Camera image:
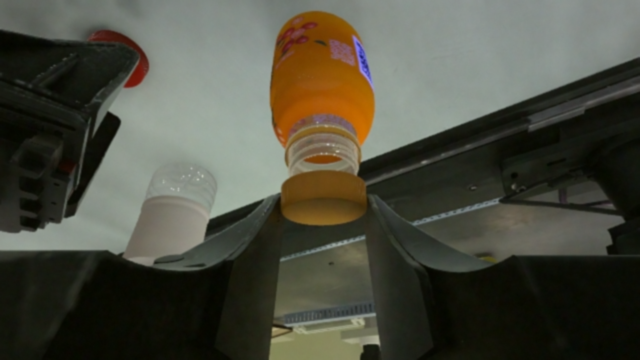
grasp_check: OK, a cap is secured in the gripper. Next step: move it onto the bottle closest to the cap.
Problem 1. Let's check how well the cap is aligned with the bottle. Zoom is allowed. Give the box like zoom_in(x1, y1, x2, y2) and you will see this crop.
zoom_in(250, 110, 390, 250)
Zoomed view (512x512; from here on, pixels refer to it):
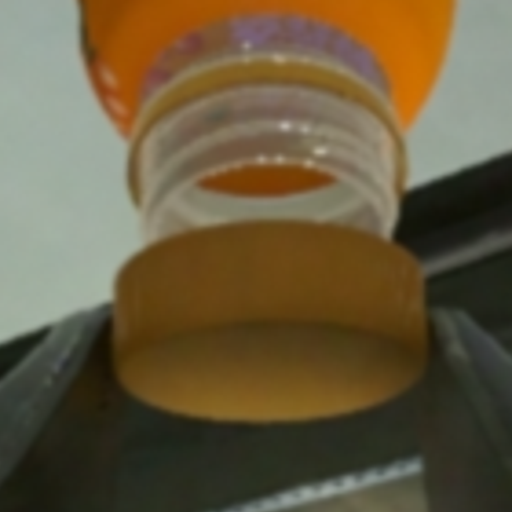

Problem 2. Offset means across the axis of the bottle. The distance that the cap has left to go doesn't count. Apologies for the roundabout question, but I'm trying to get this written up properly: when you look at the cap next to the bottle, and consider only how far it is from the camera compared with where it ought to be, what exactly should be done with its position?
Move it farther from the camera

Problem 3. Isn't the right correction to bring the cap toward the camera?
No

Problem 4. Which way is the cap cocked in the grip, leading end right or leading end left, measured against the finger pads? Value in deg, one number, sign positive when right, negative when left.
-1

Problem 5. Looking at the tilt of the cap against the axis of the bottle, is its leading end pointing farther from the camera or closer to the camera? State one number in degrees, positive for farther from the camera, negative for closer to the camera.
-12

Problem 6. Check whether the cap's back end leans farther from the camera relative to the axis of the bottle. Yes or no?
yes

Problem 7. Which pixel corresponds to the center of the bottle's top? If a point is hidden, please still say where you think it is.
[268, 242]

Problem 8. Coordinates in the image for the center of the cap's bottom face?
[268, 289]

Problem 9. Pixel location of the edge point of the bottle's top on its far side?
[270, 313]

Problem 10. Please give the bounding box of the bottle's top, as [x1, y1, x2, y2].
[146, 159, 392, 312]

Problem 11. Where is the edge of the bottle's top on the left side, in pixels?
[145, 245]

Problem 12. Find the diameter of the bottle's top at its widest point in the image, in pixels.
246

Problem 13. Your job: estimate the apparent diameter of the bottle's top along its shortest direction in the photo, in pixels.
153

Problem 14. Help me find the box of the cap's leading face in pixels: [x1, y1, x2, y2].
[112, 218, 423, 345]

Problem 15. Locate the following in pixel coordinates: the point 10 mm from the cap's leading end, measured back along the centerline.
[270, 363]

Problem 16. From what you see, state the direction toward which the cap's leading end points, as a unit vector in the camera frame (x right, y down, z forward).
[-0.02, -0.90, 0.43]

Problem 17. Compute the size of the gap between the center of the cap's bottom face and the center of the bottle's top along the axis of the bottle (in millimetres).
9.6

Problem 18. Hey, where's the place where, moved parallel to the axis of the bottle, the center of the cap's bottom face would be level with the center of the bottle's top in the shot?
[266, 231]

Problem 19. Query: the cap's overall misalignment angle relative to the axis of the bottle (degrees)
12
